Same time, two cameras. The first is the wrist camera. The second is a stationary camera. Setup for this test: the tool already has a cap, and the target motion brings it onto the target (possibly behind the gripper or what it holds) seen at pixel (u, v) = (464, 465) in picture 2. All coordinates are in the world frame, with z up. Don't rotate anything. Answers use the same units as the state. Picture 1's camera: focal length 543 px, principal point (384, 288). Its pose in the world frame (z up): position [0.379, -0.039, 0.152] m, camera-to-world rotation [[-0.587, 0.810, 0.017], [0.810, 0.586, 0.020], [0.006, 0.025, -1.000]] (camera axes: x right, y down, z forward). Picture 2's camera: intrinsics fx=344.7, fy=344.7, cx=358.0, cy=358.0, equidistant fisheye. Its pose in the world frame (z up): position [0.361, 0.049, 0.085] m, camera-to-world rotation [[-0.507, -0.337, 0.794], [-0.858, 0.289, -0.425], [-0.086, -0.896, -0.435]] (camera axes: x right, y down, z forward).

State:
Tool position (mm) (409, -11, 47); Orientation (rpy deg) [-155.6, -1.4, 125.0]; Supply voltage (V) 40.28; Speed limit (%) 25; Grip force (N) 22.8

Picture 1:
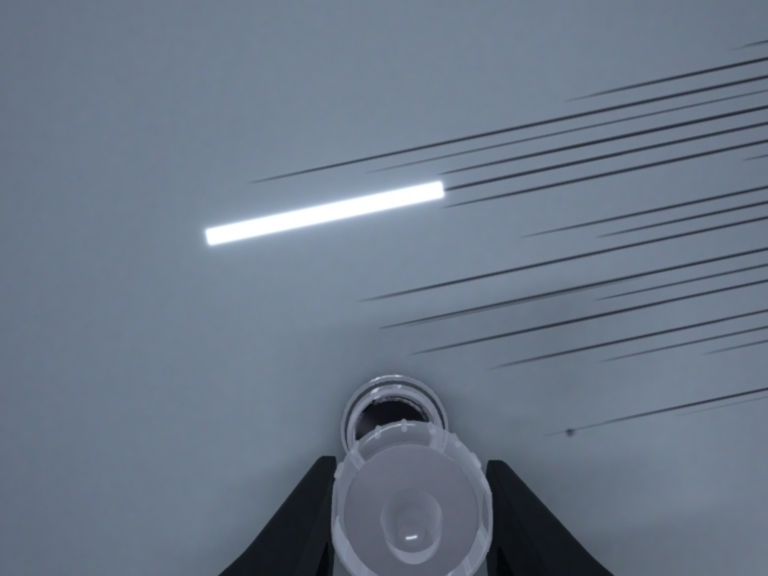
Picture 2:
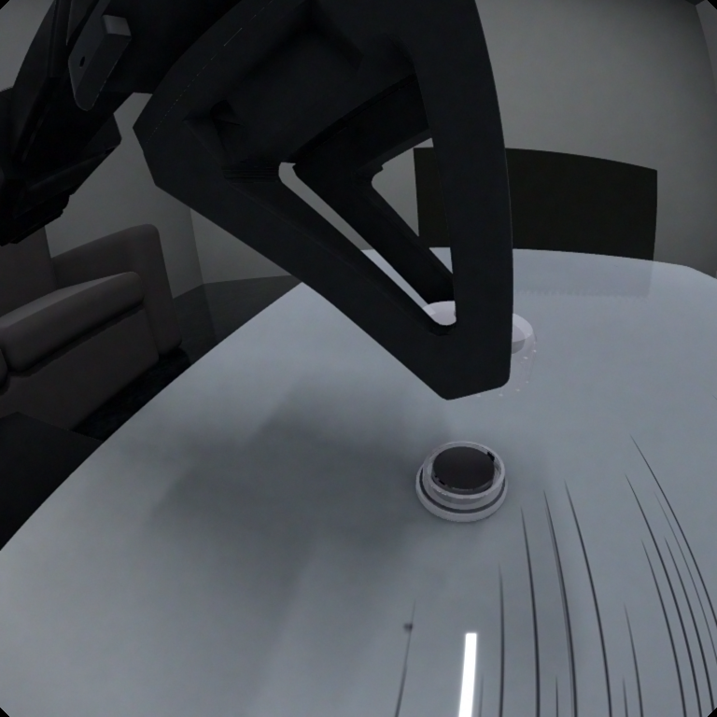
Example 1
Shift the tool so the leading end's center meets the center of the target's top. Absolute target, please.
(410, -14, 11)
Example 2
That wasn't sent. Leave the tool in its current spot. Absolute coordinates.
(409, -11, 47)
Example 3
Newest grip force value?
22.8 N
